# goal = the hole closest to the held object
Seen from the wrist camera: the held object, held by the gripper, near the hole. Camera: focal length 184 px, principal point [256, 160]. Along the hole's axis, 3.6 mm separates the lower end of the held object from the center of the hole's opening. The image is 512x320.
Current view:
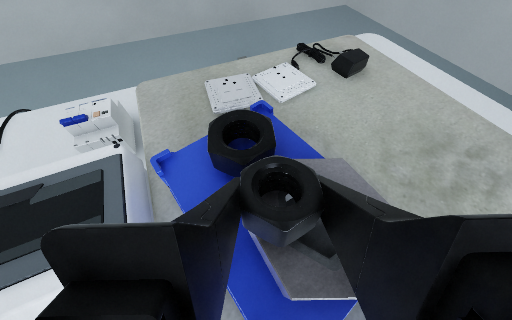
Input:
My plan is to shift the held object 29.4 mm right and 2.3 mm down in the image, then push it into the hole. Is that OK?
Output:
No. Tilt the held object's tail end 9 degrees down in the image, pivoting on its bottom. Then make that move, and guide it straight in.
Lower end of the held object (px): [276, 209]
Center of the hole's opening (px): [322, 214]
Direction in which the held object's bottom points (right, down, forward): [0.02, 0.67, 0.74]
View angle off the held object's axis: 28 degrees
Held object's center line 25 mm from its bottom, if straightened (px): [281, 193]
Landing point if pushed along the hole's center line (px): [276, 211]
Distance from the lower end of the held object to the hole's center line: 29.4 mm
